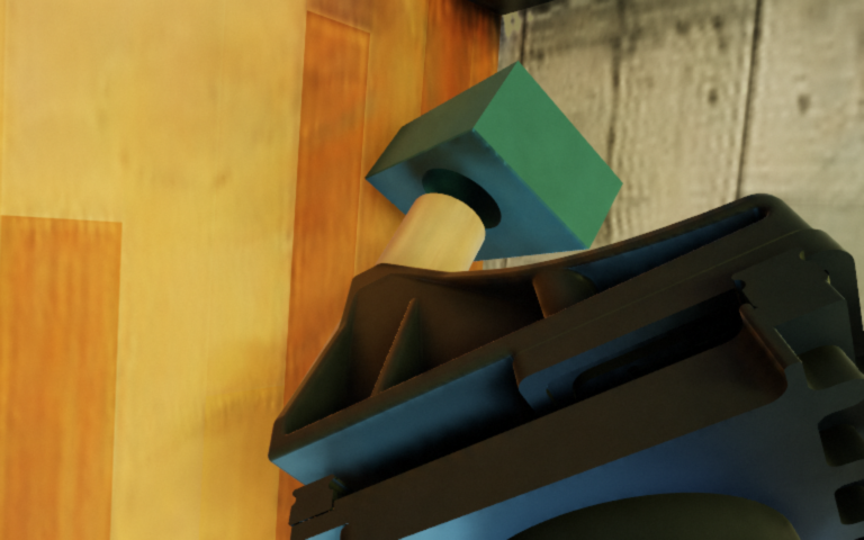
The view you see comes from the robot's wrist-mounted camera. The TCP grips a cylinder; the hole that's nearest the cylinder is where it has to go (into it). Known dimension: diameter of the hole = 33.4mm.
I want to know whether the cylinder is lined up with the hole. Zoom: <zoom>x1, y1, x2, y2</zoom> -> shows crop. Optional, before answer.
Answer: <zoom>390, 140, 550, 300</zoom>
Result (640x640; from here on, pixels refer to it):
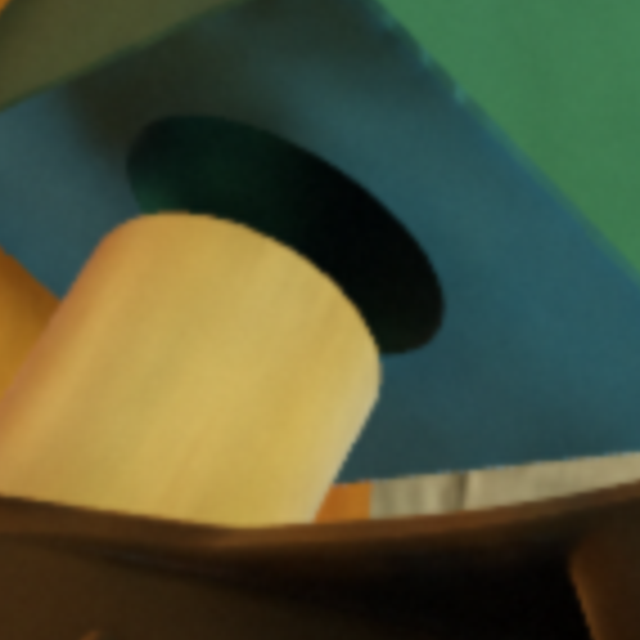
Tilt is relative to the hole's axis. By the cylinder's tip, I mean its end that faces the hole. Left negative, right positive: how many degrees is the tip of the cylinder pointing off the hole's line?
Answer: -2°
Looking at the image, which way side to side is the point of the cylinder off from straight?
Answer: Left
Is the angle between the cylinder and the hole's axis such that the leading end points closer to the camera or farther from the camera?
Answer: farther
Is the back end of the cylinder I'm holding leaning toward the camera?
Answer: Yes.
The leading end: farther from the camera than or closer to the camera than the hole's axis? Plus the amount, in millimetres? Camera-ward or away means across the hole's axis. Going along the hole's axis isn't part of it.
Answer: 0 mm
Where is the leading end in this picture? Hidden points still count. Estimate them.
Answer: (235, 324)
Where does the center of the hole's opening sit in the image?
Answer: (282, 240)
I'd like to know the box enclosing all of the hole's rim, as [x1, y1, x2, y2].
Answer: [126, 115, 444, 355]
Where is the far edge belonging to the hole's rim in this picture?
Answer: (240, 306)
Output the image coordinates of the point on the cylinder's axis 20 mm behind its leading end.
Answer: (141, 488)
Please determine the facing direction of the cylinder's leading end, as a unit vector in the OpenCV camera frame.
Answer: [0.42, -0.76, 0.50]
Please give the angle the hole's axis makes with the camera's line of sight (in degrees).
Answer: 62°
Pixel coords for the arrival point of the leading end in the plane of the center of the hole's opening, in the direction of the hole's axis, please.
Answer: (287, 243)
